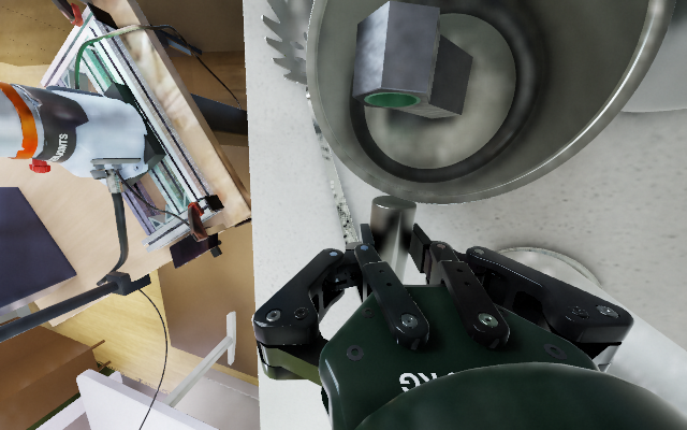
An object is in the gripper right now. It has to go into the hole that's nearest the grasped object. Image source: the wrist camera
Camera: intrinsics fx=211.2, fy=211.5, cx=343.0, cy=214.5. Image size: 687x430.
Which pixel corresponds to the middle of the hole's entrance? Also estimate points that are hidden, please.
(391, 100)
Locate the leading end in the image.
(394, 201)
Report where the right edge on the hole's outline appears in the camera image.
(416, 101)
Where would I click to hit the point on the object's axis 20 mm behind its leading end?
(390, 226)
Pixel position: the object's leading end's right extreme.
(417, 203)
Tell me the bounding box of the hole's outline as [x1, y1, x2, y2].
[367, 93, 416, 106]
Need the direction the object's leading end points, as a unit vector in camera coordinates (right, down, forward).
[0.04, -0.93, -0.37]
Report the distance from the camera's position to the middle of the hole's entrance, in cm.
18.1 cm
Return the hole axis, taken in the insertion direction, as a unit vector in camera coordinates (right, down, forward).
[0.07, -0.96, -0.26]
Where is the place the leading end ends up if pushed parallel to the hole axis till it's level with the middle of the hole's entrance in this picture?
(408, 90)
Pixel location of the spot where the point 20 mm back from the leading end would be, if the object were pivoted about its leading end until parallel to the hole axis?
(390, 227)
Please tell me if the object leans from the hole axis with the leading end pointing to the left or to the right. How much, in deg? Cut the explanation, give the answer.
0°
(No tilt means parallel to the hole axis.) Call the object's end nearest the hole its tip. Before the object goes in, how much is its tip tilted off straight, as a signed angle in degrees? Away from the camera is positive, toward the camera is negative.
-7°
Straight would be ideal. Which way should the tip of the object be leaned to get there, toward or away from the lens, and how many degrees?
Away from the lens, 7°
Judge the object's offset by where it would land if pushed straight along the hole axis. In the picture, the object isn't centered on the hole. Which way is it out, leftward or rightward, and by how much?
Rightward, 11 mm
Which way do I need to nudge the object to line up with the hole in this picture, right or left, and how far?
Left, 11 mm
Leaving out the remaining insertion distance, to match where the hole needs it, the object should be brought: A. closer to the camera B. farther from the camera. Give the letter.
B
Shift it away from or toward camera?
Away
